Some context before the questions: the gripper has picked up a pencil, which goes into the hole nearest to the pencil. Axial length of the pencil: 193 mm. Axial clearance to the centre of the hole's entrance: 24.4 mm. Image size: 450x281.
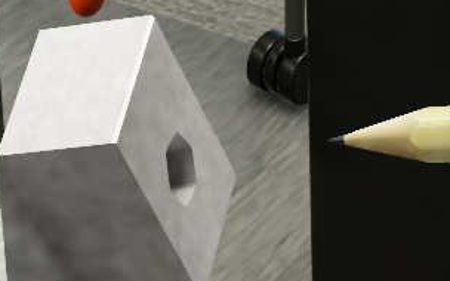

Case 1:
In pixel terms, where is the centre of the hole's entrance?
(181, 169)
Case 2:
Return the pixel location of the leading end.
(327, 141)
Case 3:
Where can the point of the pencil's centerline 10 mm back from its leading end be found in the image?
(389, 137)
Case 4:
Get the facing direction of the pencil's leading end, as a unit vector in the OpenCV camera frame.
[-0.84, 0.07, 0.54]
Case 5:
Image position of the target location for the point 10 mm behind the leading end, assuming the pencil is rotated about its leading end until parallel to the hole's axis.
(390, 134)
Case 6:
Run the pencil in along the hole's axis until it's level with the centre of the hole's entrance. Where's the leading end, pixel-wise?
(182, 156)
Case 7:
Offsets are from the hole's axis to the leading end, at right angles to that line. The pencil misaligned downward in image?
No
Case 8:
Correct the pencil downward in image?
Yes
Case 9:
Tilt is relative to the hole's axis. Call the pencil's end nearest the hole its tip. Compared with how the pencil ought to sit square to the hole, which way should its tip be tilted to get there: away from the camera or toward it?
Toward it
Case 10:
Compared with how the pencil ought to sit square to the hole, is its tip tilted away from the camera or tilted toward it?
Away from the camera
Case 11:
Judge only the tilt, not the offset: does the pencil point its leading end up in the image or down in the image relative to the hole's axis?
up
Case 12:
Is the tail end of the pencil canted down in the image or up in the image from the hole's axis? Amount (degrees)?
3° down
